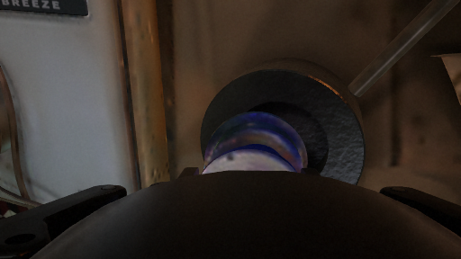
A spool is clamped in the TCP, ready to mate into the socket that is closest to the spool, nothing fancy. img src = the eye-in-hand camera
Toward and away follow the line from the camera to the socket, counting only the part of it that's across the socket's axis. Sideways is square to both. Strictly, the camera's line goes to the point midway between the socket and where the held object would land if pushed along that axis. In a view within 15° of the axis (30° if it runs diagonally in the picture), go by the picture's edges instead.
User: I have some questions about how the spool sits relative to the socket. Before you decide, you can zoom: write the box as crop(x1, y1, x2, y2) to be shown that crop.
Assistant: crop(140, 0, 380, 240)
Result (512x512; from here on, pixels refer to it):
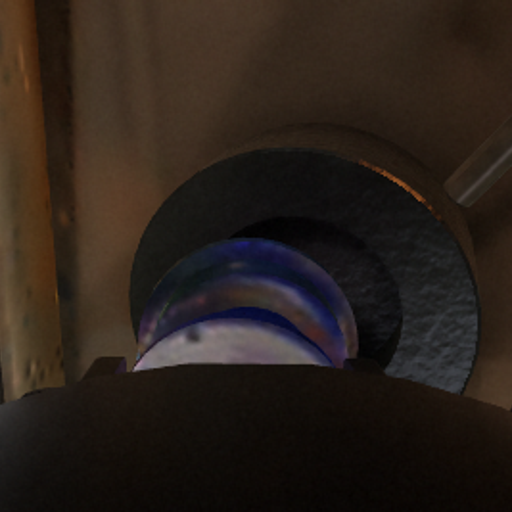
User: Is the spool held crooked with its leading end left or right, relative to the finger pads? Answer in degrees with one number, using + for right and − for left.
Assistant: +1
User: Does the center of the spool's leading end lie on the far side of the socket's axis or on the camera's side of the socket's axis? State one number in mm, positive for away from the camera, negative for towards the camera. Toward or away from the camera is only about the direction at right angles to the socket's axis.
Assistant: +4.0
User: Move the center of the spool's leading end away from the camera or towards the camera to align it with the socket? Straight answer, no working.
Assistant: towards
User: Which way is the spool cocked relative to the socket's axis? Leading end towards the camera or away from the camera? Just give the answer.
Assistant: away
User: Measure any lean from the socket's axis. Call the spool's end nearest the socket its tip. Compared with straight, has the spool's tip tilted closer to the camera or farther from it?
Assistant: Farther from the camera.
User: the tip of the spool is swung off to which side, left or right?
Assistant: left
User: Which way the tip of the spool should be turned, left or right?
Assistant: It should be turned to the right.
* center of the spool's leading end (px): [242, 350]
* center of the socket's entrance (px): [292, 322]
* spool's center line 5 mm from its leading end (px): [242, 357]
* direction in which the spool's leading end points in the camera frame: [0.07, -0.26, 0.96]
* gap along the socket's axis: 18.2 mm
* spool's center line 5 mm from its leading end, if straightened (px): [238, 358]
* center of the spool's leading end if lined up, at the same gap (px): [279, 352]
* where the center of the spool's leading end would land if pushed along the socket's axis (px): [258, 320]
